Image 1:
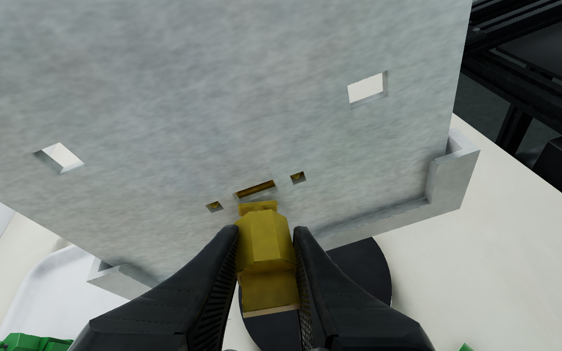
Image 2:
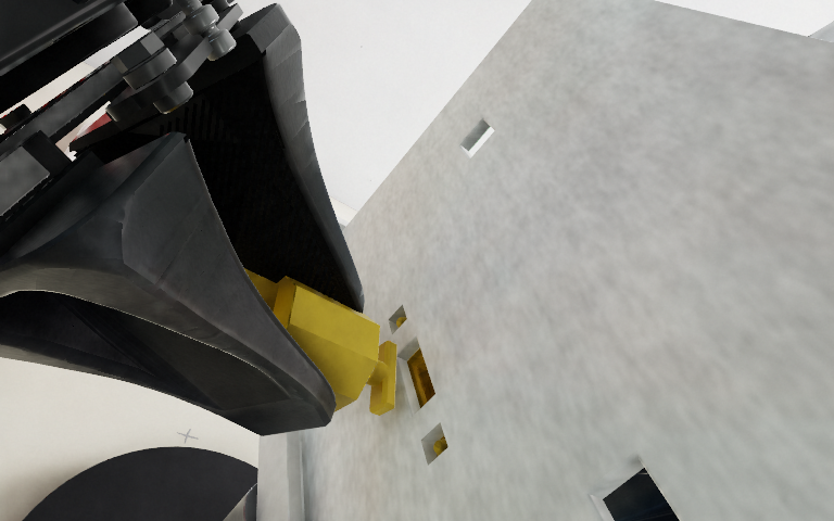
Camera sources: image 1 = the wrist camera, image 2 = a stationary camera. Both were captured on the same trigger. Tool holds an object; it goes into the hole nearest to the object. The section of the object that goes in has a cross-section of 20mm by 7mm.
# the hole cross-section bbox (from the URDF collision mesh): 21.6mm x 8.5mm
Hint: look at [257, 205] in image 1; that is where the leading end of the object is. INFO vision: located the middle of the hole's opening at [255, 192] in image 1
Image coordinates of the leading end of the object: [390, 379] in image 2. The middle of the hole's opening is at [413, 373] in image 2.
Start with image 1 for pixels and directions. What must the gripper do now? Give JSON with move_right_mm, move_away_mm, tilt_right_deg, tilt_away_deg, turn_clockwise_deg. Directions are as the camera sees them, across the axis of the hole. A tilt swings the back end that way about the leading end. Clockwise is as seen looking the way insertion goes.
{"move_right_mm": -0.1, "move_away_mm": -6.2, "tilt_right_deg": 0, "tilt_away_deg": -1, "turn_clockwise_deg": -20}
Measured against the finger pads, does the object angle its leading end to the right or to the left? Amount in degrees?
left, 9°
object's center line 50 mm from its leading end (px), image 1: [271, 303]
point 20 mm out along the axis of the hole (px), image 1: [259, 224]
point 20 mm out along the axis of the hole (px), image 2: [354, 346]
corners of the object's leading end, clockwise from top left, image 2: [384, 352], [399, 343], [397, 409], [380, 418]
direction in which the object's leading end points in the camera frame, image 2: [0.75, 0.44, 0.50]
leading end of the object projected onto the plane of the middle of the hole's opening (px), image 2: [398, 382]
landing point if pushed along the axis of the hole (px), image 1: [256, 200]
